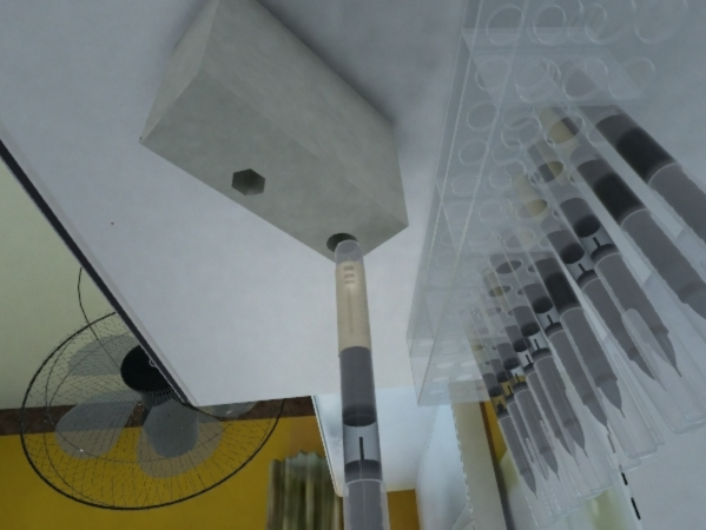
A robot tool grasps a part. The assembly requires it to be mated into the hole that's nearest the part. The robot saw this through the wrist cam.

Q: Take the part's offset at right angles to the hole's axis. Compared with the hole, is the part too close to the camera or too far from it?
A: Too close
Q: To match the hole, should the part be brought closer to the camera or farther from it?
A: Farther
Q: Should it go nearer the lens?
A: No
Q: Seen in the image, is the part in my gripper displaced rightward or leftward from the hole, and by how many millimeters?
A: Rightward, 2.2 mm
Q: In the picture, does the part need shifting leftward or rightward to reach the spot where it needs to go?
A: It needs shifting leftward.
